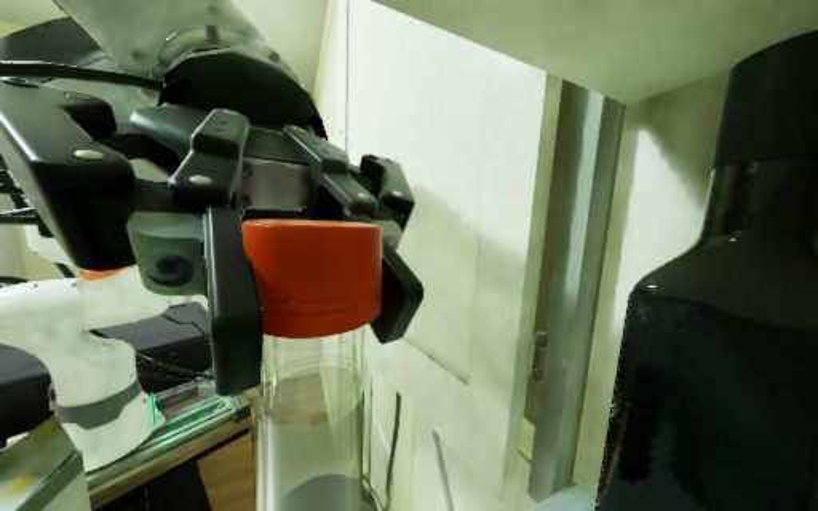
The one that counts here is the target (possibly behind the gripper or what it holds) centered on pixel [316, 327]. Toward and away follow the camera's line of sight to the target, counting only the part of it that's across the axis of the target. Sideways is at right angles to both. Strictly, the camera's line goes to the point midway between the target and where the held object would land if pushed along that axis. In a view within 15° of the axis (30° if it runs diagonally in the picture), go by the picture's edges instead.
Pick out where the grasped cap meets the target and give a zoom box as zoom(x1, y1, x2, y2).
zoom(240, 160, 490, 410)
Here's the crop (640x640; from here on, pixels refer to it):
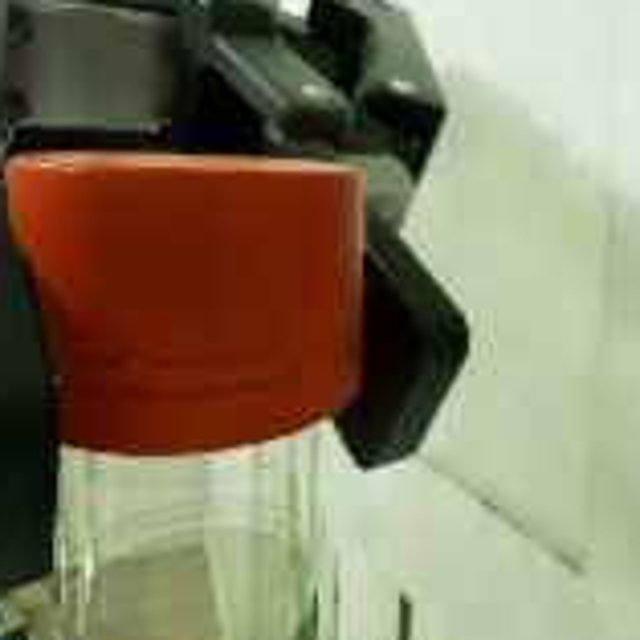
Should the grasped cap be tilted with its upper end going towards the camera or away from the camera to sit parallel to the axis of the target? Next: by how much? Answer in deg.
Away, 2°
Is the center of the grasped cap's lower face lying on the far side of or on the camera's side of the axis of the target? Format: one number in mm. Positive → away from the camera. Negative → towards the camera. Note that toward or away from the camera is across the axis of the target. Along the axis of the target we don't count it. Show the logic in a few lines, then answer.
Lower end at (203, 383), target at (195, 428)
Gap along the axis ≈ 6.4 mm
Pushed straight on, it lands at (203, 443)
Its miss has a component of 16.1 px towards the camera
Scale that way ≈ 3.96 px/mm
Offset = 16.1 / 3.96 = 4.1 mm
Answer: -4.1
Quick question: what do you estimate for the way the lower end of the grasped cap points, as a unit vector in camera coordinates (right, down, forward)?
[-0.05, 0.99, 0.16]
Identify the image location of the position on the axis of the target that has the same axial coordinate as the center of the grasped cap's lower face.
(194, 371)
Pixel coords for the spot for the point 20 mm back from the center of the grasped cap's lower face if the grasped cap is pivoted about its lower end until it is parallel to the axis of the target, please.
(202, 186)
